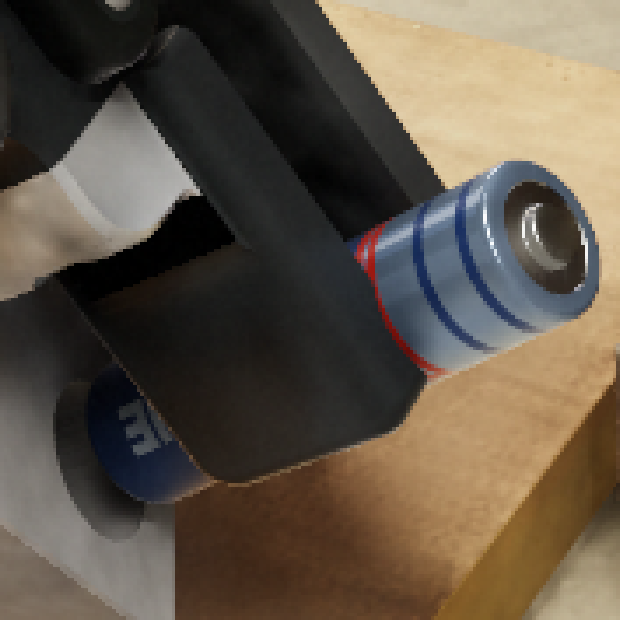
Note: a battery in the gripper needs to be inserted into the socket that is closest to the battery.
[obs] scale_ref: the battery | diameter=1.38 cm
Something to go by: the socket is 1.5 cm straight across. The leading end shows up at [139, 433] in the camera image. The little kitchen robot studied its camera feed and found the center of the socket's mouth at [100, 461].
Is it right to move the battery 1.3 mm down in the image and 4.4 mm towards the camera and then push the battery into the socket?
Not yet. Swing the battery's tail end 6° down in the image and 16° away from the camera, pivoting on its leading end. Then make that move, and push it straight in.
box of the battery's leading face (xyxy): [81, 362, 196, 506]
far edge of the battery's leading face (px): [188, 416]
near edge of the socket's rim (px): [61, 474]
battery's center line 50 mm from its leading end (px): [553, 233]
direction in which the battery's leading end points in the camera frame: [-0.63, 0.31, 0.71]
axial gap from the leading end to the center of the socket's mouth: 2.4 mm
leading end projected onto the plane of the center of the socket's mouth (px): [117, 441]
